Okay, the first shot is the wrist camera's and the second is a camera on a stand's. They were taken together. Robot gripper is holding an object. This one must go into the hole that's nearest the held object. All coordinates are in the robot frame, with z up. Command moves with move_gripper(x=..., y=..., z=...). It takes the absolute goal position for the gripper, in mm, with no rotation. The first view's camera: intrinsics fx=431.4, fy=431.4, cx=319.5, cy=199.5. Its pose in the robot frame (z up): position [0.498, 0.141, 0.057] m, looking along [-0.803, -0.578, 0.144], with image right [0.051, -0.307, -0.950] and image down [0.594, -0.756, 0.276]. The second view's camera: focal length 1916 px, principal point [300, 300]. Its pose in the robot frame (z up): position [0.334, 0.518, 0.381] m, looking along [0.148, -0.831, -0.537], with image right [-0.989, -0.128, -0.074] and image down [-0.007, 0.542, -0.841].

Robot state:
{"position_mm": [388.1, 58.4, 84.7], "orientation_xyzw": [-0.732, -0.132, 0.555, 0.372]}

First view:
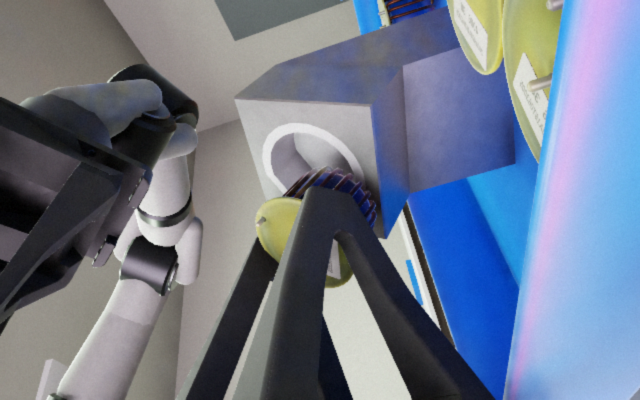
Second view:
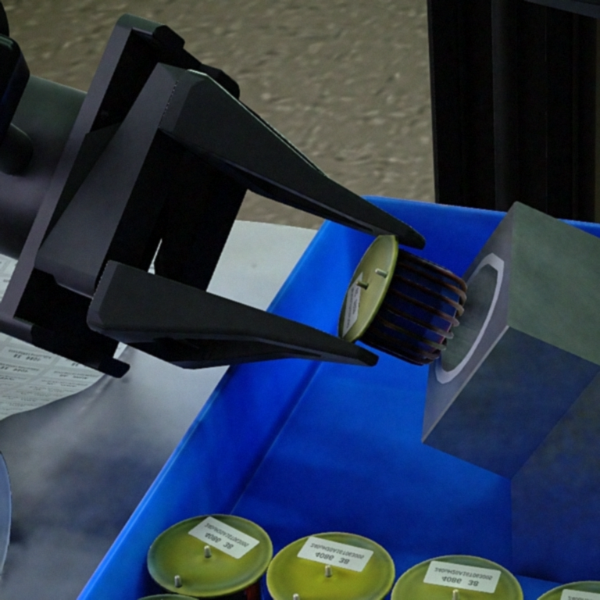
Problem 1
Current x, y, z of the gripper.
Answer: [388.1, 58.4, 84.7]
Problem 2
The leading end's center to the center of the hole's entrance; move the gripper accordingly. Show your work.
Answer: Now at [388.1, 58.4, 84.7]
Move by [-7.4, 8.5, 7.6]
x: 388.1 - 7.4 = 380.7
y: 58.4 + 8.5 = 66.9
z: 84.7 + 7.6 = 92.3
Answer: move_gripper(x=380.7, y=66.9, z=92.3)
